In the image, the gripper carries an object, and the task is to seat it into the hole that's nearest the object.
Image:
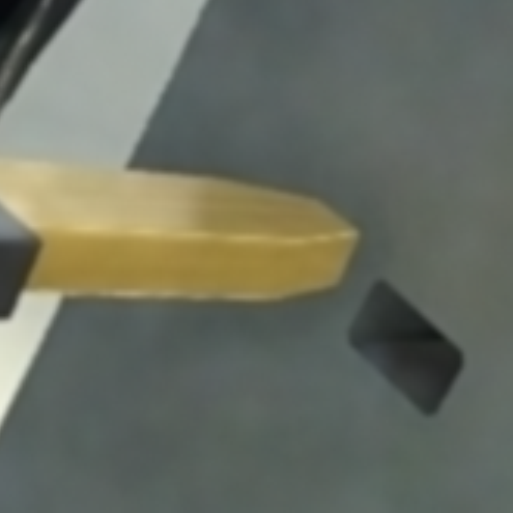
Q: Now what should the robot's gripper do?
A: Twist the object 5 deg clockwise, as seen from its rear end. Shift the object 7.9 mm toward the bottom of the picture and 2.3 mm to the near side. Then push it straight in.
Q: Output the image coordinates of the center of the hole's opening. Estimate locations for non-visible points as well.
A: (404, 347)
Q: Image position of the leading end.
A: (327, 244)
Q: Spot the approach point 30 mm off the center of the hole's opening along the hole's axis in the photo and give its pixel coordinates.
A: (114, 358)
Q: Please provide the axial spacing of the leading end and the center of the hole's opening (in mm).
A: 6.3 mm
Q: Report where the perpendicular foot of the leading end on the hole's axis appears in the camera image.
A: (351, 349)
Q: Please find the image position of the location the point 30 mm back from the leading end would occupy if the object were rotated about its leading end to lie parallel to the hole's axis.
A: (13, 235)
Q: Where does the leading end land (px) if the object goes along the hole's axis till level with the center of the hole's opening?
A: (381, 245)
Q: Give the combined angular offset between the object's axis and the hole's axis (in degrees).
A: 2 deg
